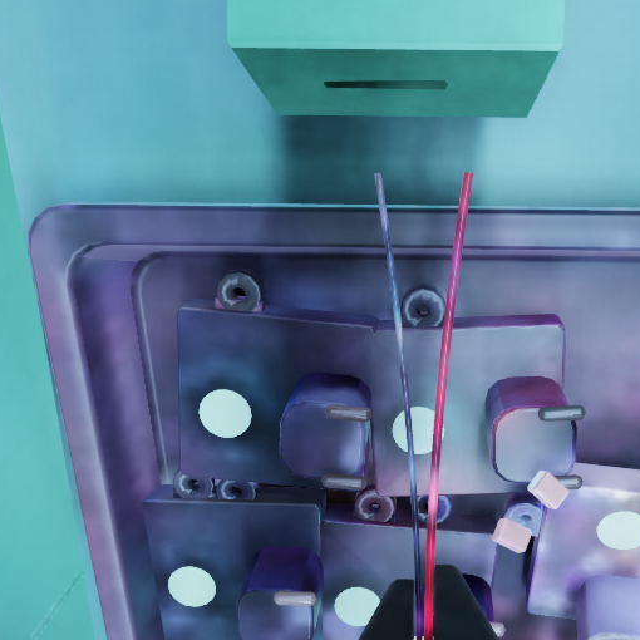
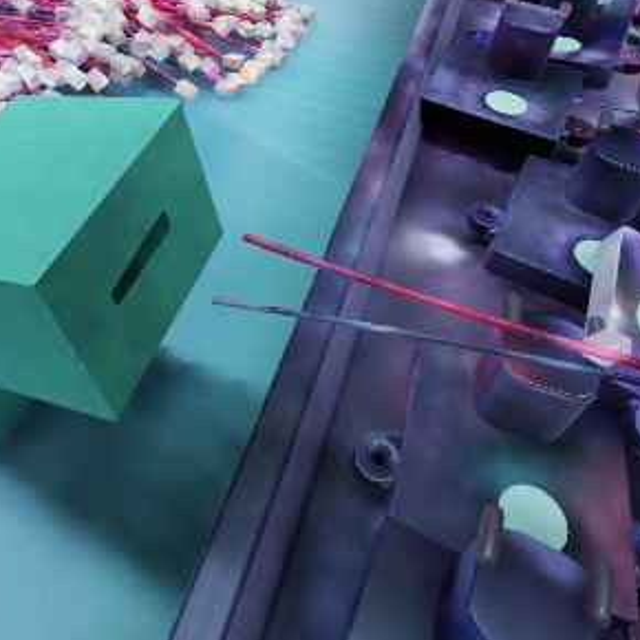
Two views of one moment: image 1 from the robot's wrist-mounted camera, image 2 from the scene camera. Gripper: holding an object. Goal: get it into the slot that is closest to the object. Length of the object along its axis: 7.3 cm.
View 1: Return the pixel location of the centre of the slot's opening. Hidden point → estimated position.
(385, 84)
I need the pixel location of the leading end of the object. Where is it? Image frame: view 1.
(423, 171)
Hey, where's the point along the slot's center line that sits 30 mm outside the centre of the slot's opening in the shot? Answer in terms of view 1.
(382, 336)
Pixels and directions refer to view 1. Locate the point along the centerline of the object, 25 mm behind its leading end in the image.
(422, 364)
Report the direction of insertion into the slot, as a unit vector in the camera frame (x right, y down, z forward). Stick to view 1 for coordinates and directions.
[0.01, -1.00, -0.08]
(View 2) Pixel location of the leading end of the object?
(228, 266)
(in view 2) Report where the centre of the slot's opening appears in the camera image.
(142, 256)
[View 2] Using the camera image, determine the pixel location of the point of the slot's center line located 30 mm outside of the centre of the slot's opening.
(372, 291)
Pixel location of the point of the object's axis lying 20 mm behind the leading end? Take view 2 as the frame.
(379, 306)
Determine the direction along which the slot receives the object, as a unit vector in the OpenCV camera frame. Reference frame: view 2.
[-0.89, -0.09, 0.44]
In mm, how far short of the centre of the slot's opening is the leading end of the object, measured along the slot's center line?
9 mm
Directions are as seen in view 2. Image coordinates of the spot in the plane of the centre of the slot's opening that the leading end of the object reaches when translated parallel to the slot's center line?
(169, 257)
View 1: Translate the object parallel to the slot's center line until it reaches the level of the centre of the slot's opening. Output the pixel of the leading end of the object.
(424, 97)
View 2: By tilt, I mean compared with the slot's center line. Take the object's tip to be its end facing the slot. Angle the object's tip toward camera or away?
away
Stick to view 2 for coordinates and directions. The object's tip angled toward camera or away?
toward
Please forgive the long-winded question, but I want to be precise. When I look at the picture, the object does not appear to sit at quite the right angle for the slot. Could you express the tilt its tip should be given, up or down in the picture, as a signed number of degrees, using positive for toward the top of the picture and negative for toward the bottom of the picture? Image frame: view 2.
-6°
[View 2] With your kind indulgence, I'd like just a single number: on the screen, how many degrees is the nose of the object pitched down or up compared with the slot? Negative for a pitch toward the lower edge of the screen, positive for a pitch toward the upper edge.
+6°
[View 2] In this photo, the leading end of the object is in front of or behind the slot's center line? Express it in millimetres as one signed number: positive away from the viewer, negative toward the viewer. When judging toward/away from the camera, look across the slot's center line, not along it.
+7
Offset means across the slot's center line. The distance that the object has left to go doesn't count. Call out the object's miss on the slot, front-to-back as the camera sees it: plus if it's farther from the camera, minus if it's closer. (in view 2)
+7 mm
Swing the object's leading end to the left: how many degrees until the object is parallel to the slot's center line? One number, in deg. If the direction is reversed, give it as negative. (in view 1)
-1
